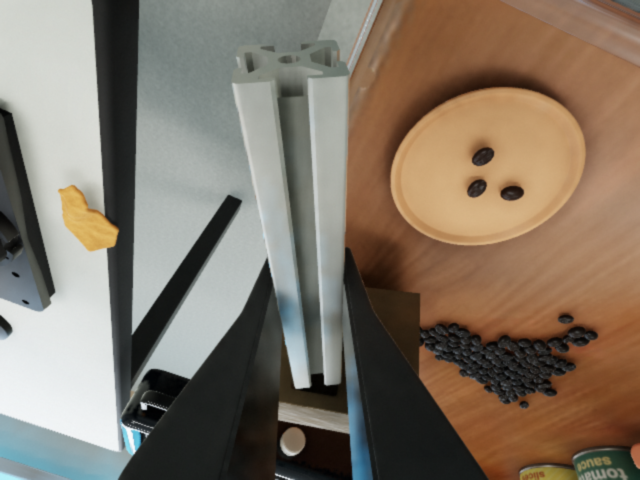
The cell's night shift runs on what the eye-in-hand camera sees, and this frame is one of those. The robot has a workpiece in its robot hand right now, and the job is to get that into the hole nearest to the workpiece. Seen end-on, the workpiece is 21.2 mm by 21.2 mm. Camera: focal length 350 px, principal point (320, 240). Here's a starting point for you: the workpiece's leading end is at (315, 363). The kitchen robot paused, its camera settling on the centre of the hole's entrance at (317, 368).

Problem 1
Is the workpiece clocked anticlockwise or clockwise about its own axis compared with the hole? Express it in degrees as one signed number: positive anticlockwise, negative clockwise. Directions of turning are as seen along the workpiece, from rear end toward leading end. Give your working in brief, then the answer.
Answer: Across its leading end, its midline runs from (293, 366) to (338, 361)
Matched to the hole, that would run from (293, 359) to (338, 367)
So it's rolled about 17° anticlockwise
Answer: 17

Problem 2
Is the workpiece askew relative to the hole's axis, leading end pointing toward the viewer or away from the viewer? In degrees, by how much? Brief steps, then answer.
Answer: Leading end at (315, 363)
50 mm back along its center line: (310, 302)
If it were straight, that would be at (300, 316)
The difference has a component of 11.2 px away from the viewer
At about 2.49 px/mm, that's 11.2 / 2.49 = 4.5 mm
Its rear end leans asin(4.5 / 50) = 5° that way, so its leading end points toward the viewer
Answer: 5° toward

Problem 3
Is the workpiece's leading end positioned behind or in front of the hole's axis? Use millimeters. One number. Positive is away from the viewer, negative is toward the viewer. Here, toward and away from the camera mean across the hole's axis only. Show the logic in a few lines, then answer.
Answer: Leading end at (315, 363), hole at (317, 368)
Gap along the axis ≈ 7.5 mm
Pushed straight in, it lands at (317, 368)
Its miss has a component of 0.3 px toward the viewer
Scale that way ≈ 2.07 px/mm
Offset = 0.3 / 2.07 = 0.1 mm
Answer: -0.1
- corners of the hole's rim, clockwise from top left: (300, 343), (343, 349), (336, 396), (289, 388)
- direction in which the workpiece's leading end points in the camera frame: [0.03, 0.70, 0.71]
